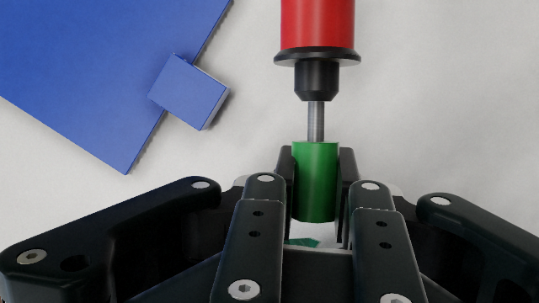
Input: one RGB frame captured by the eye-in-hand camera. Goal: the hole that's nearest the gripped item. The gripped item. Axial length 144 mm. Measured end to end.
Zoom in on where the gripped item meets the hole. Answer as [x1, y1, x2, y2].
[160, 20, 430, 290]
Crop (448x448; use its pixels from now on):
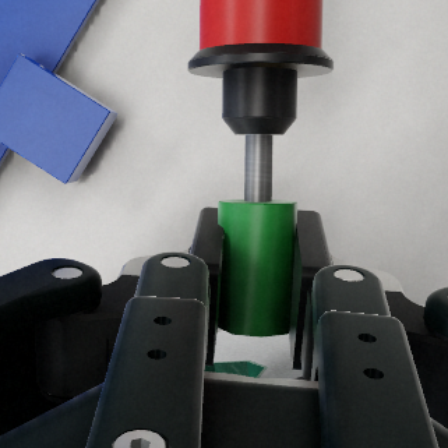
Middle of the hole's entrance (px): (217, 375)
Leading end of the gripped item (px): (256, 328)
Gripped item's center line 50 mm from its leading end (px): (259, 98)
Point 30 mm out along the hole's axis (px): (197, 245)
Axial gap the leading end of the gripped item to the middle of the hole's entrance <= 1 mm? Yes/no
No
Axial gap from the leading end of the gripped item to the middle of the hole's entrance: 10.5 mm
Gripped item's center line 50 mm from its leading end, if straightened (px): (221, 102)
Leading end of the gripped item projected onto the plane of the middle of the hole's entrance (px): (263, 374)
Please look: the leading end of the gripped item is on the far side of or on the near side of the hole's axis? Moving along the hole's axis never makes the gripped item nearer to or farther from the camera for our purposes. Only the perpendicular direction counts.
Near side
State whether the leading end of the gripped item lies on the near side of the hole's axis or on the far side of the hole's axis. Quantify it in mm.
Near side, 4.6 mm
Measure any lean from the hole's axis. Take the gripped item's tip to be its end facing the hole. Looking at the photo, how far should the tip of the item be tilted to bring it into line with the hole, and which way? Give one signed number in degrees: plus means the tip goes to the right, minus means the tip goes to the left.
9°
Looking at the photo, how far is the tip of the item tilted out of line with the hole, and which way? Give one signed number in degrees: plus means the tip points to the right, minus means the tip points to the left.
-9°
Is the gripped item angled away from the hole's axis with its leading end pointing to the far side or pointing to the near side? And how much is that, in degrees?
Far side, 1°
